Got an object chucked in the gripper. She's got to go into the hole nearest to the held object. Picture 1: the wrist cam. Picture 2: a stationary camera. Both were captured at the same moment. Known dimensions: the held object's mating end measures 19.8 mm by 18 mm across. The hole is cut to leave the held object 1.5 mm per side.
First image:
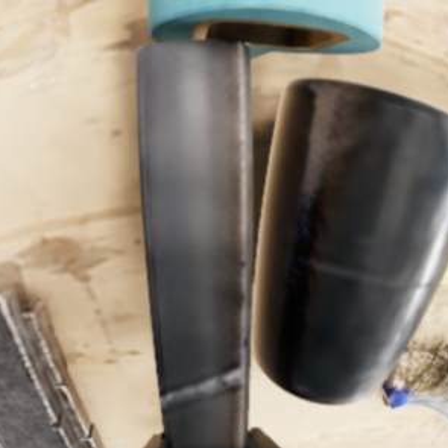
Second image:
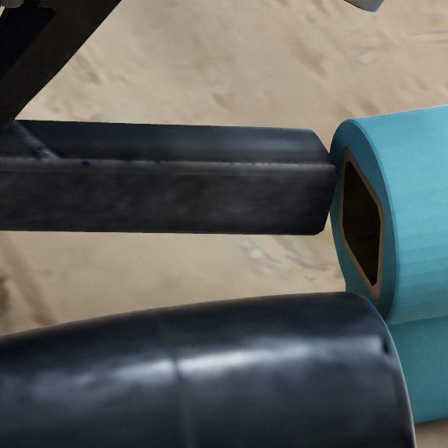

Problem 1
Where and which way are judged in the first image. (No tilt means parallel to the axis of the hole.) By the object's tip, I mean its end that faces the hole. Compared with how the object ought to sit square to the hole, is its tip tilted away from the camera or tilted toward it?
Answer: Away from the camera

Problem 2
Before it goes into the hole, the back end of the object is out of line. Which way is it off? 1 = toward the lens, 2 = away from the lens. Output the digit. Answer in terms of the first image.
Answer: 1

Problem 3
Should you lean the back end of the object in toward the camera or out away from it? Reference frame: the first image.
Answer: away

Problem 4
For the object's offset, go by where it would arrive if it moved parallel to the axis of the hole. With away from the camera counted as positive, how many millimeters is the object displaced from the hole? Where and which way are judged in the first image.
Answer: -4.0 mm

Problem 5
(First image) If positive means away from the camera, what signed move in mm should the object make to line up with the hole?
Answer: +4.0 mm

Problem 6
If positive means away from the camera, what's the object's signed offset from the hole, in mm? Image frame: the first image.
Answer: -4.0 mm

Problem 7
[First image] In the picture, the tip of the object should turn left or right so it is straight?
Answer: right

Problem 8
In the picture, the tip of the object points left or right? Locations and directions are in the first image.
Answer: left

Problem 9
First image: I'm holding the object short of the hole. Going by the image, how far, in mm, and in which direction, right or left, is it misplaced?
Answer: 13.7 mm, left

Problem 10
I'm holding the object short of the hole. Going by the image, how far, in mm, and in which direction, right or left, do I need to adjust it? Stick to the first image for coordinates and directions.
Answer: 13.7 mm, right
